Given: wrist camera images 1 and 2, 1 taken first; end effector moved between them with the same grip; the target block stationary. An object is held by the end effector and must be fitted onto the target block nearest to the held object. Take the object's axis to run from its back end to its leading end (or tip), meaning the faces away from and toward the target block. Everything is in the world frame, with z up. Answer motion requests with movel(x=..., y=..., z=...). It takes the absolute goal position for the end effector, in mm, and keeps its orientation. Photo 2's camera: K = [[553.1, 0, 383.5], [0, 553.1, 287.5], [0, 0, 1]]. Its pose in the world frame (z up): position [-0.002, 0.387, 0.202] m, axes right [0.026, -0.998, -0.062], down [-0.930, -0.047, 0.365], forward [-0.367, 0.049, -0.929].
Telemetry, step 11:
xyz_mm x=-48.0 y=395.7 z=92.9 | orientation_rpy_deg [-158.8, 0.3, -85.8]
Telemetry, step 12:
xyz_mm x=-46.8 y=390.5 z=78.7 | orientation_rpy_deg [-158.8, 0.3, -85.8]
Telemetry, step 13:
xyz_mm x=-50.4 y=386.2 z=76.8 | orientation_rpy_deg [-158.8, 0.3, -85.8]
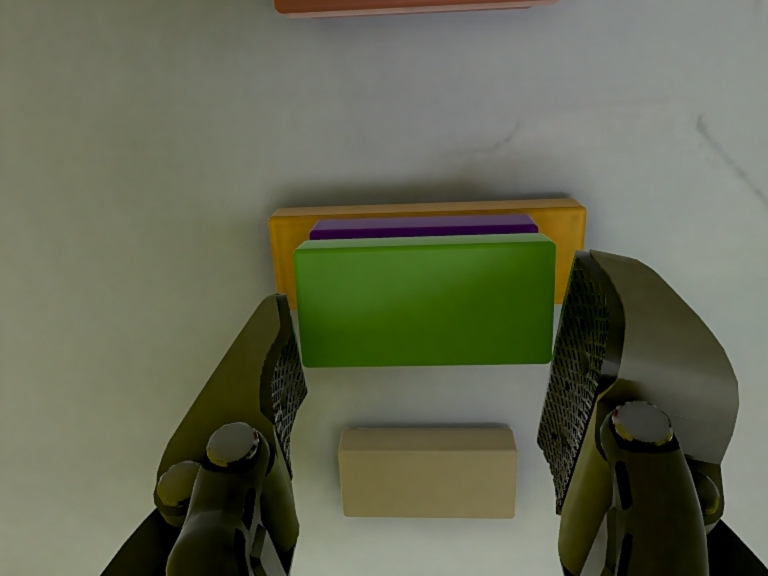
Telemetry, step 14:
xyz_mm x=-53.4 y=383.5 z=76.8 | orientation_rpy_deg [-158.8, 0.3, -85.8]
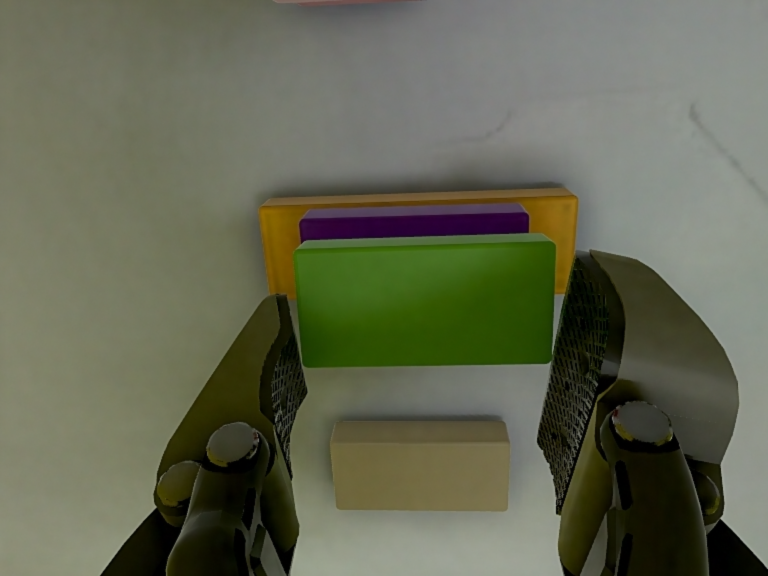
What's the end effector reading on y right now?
383.5 mm
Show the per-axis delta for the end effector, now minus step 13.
x=-3.0 y=-2.7 z=0.0
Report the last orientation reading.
[-158.8, 0.3, -85.8]
